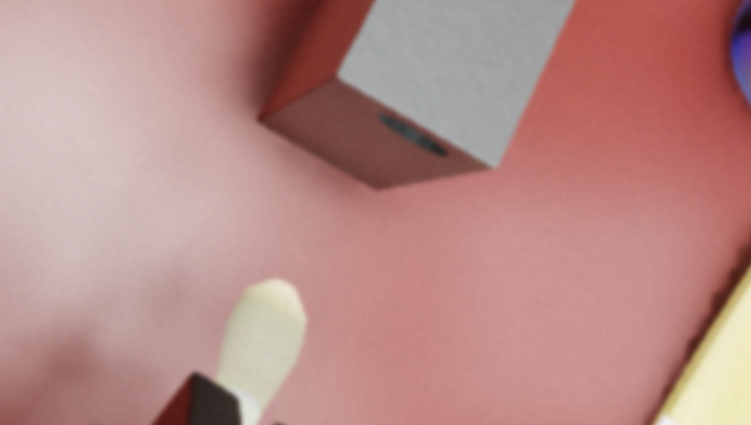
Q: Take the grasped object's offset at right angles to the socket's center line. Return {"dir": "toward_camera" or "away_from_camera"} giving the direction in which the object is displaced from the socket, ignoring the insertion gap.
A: {"dir": "away_from_camera"}
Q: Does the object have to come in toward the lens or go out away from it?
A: in
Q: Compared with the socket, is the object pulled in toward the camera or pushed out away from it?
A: Pushed out
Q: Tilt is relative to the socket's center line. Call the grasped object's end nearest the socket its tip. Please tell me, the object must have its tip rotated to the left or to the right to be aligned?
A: To the right.
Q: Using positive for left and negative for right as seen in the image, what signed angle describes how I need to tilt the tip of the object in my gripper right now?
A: -5°
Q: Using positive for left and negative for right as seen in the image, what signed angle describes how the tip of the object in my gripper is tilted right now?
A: 5°
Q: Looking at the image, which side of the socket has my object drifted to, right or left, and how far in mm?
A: Left, 6.8 mm
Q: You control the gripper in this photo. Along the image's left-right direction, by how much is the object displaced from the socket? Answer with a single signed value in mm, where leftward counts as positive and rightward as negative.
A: +6.8 mm
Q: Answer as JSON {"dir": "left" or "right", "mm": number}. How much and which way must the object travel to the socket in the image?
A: {"dir": "right", "mm": 6.8}
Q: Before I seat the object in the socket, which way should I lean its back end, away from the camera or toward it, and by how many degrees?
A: Away from the camera, by 21 degrees.
